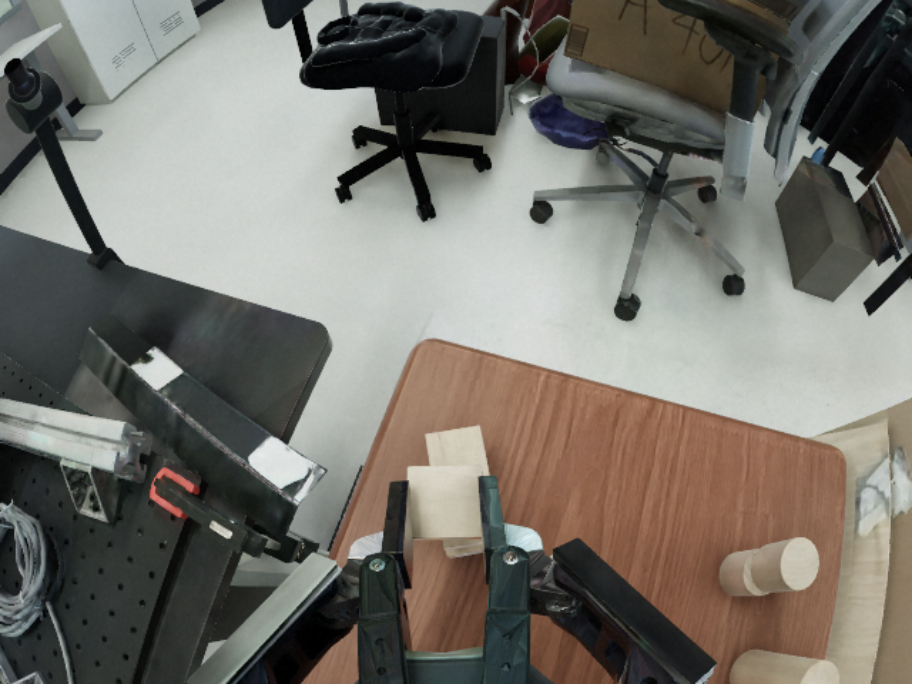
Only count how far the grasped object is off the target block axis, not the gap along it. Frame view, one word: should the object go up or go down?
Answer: up
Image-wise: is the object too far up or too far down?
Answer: Too far down
